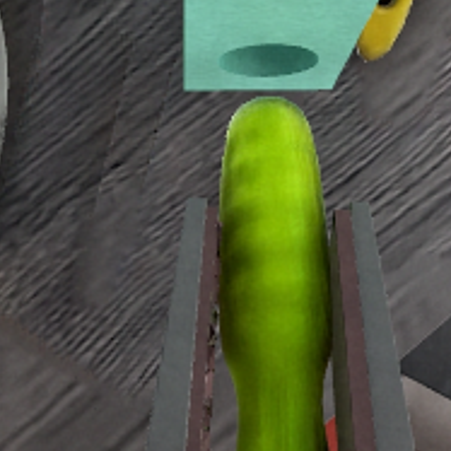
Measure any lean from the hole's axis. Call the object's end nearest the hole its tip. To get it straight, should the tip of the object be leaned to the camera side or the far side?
Lean it 15° to the camera side.
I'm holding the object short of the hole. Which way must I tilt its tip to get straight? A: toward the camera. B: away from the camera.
A
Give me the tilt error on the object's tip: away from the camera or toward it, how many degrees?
Away from the camera, 15°
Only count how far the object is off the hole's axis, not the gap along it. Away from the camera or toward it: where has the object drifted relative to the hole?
Toward it
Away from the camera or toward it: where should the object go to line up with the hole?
Away from it
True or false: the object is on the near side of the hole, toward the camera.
True
